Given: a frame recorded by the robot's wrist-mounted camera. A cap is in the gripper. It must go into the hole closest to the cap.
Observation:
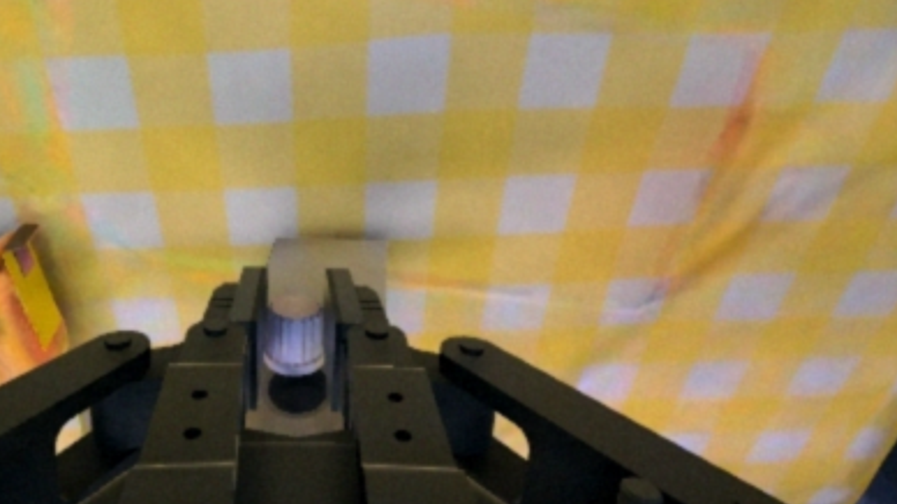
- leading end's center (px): [294, 357]
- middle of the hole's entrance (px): [298, 387]
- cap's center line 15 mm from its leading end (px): [295, 310]
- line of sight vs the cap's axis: 57°
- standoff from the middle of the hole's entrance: 9.2 mm
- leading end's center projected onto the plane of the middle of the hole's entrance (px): [296, 380]

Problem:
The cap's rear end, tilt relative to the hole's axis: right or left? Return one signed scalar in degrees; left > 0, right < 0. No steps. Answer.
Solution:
-6

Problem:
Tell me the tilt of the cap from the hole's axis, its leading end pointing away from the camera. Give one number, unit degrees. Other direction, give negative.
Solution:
-13
